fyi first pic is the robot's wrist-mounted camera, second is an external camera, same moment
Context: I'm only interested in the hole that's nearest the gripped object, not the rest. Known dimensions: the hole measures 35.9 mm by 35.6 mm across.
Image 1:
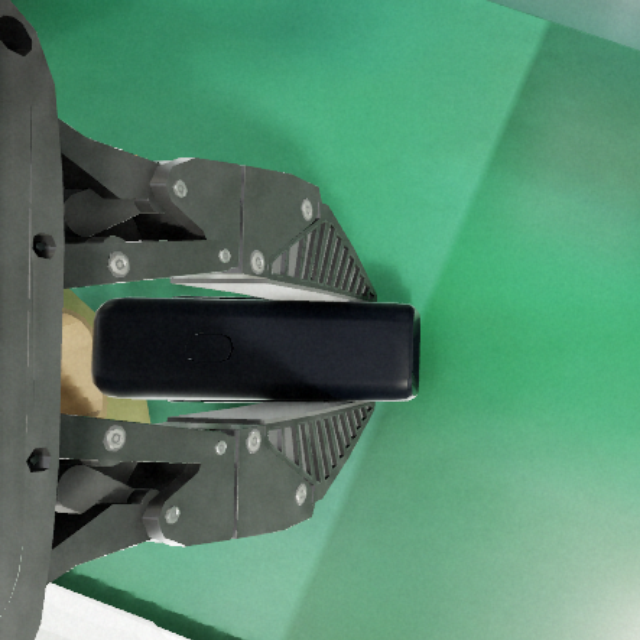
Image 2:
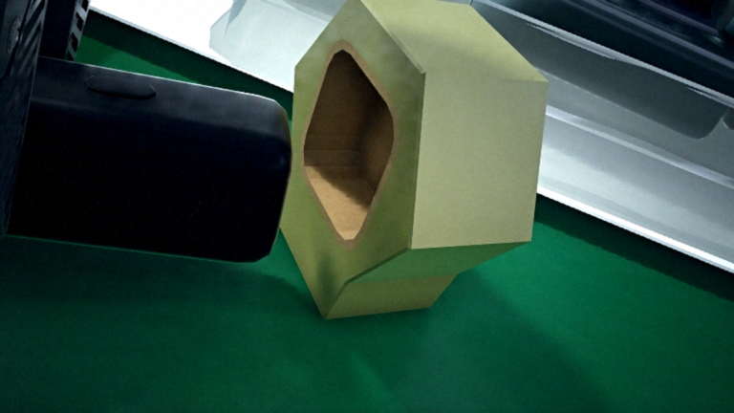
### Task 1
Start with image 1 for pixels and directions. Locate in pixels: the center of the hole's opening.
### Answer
(53, 361)
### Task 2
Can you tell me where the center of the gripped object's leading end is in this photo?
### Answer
(119, 348)
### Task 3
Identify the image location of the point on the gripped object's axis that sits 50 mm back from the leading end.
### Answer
(278, 351)
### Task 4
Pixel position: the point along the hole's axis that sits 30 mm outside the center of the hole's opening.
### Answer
(152, 332)
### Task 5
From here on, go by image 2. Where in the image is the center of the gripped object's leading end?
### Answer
(281, 182)
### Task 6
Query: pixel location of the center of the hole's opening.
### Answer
(343, 144)
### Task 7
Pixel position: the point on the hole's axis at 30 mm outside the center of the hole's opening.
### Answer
(217, 142)
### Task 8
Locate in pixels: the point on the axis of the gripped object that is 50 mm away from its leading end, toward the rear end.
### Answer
(45, 147)
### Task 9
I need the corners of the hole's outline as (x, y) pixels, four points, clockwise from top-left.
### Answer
(337, 36), (402, 125), (349, 255), (298, 159)
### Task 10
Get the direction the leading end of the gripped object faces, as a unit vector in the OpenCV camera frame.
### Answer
[0.96, 0.14, 0.25]
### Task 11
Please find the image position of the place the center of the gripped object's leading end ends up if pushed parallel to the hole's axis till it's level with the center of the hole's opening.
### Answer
(334, 182)
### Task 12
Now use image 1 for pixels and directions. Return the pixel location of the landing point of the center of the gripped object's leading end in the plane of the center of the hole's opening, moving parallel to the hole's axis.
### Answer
(77, 360)
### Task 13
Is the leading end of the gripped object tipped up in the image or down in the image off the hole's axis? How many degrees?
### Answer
up, 17 deg
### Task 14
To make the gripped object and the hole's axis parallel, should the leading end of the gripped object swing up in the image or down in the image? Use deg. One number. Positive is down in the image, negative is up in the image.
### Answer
17
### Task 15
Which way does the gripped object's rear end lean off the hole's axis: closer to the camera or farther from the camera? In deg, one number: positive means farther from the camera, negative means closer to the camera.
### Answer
-5
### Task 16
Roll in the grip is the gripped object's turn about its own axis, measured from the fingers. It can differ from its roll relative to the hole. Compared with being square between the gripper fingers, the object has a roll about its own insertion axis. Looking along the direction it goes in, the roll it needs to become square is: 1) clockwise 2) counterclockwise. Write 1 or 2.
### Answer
2
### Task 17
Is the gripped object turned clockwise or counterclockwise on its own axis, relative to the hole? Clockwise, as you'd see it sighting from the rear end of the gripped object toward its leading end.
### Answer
counterclockwise
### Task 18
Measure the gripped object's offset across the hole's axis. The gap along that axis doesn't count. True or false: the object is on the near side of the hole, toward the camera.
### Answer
False
